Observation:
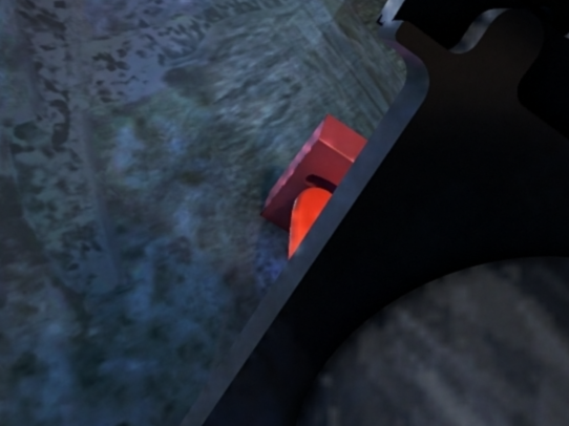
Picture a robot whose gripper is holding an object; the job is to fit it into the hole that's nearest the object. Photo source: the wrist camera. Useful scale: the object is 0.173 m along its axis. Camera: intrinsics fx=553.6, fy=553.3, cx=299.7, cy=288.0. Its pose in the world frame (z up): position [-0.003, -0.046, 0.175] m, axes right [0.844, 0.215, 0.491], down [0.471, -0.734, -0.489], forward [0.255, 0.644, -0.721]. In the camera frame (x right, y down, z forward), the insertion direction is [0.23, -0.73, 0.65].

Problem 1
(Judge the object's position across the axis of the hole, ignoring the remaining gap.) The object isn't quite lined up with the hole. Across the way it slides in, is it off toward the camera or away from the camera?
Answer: away

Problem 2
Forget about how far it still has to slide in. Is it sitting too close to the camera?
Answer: No

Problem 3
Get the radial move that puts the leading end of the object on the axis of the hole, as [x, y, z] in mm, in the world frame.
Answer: [1.0, 0.0, 2.6]

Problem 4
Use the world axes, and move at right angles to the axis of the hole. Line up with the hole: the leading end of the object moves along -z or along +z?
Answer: +z

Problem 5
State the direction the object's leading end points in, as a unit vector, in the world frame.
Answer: [-0.06, 1.00, -0.06]

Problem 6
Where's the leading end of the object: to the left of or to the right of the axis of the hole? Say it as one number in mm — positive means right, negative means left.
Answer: -1.8

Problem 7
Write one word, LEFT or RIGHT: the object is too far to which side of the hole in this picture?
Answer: LEFT

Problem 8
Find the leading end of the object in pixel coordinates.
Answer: (324, 195)

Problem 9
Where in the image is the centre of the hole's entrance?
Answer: (330, 190)

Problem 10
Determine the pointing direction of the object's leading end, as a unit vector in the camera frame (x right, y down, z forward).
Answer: [0.14, -0.73, 0.67]

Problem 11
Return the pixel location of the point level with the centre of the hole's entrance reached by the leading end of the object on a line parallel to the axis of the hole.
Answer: (324, 193)
